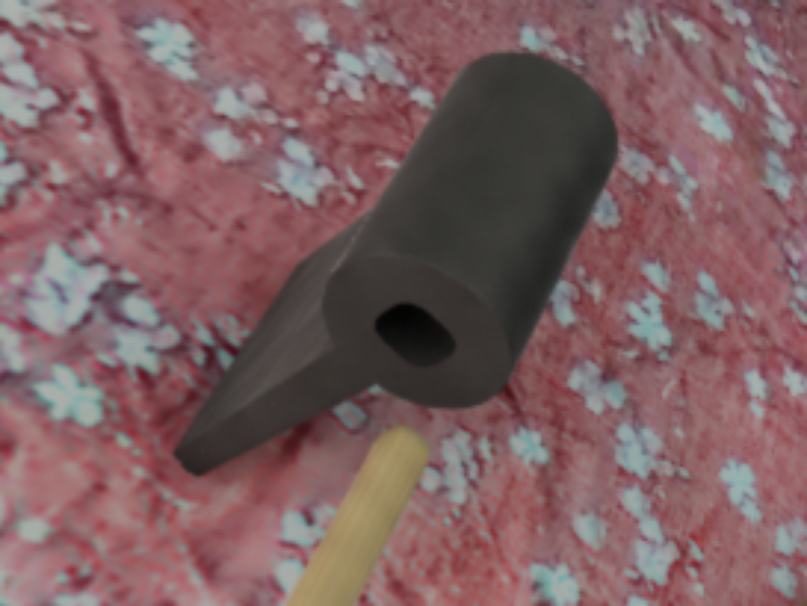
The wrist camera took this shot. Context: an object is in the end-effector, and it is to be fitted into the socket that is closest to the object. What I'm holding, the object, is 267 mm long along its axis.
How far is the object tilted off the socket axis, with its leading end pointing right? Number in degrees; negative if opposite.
-0.3

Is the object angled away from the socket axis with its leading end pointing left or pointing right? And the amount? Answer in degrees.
Left, 0.3 deg

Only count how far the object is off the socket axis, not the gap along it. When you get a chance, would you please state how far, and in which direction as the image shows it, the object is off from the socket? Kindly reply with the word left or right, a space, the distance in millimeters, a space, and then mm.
right 6 mm

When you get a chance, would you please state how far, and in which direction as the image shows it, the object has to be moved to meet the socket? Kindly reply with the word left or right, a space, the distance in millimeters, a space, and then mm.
left 6 mm

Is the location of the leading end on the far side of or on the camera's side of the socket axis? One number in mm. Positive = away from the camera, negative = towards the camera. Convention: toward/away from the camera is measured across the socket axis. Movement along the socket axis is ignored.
+8

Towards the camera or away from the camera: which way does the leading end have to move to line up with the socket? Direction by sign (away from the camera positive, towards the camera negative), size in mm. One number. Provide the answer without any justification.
-8

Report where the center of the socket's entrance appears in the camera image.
(415, 335)

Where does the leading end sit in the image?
(410, 436)

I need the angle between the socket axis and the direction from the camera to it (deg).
49.6 deg

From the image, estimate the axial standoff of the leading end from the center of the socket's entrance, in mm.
9 mm

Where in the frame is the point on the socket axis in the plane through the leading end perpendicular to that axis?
(390, 379)
